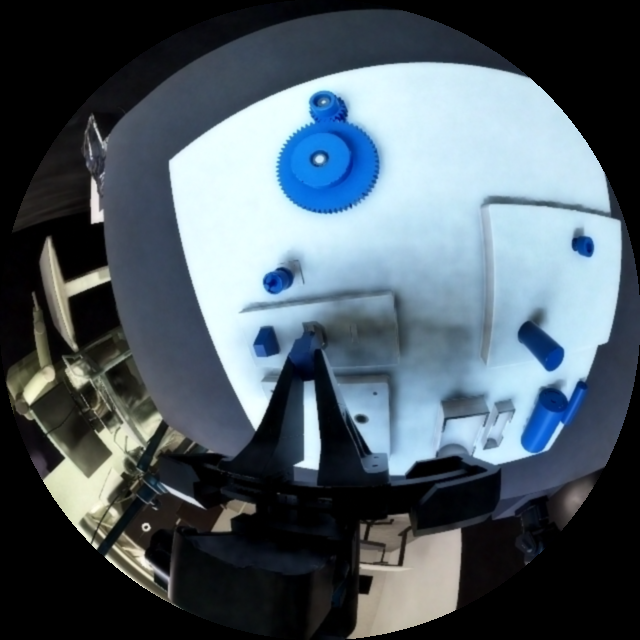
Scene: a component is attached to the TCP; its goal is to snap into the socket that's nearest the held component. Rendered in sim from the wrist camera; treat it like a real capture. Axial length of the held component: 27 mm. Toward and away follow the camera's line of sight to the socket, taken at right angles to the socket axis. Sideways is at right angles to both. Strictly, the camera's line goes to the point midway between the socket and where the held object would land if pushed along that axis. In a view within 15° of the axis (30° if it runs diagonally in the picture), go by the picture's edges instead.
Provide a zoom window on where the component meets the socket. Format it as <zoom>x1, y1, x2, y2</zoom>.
<zoom>260, 290, 360, 390</zoom>
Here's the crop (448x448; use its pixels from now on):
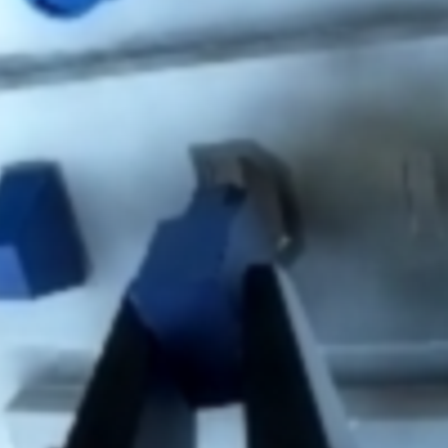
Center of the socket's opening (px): (250, 211)
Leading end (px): (237, 229)
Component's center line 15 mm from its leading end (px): (219, 291)
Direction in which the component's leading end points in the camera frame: [0.14, -0.48, 0.86]
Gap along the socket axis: 6.7 mm
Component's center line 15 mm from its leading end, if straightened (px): (204, 281)
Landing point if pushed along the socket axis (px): (251, 209)
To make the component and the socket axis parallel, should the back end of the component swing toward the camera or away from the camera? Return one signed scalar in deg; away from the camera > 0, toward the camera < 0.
-1.0
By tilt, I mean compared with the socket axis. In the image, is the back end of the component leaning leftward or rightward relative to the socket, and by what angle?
Rightward, 9.9°
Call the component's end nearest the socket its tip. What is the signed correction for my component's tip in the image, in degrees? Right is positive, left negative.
9.9°
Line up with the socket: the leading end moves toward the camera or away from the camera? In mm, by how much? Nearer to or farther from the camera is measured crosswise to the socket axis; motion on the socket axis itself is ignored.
Away, 0.3 mm
